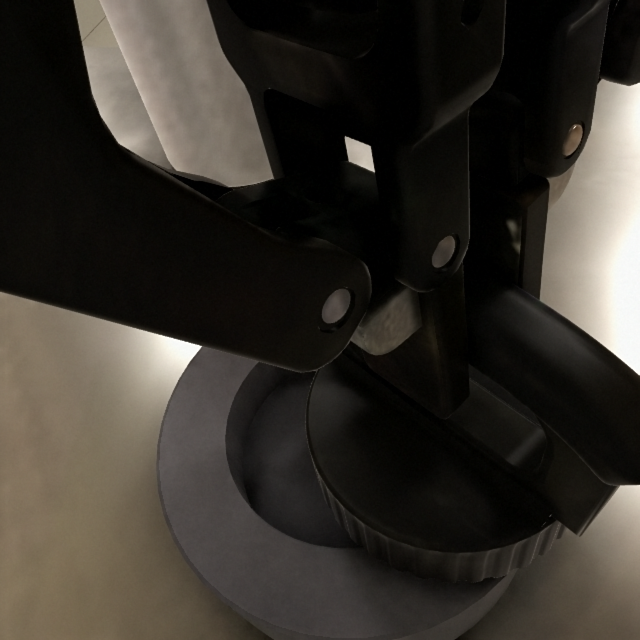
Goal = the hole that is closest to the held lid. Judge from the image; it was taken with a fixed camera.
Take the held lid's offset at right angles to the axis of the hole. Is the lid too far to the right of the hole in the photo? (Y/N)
Y
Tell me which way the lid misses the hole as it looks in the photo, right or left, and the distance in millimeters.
Right, 26.1 millimeters
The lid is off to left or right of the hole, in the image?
Right
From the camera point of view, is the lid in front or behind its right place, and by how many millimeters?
In front, 10.7 mm
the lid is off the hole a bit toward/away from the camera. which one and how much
toward, 10.7 mm
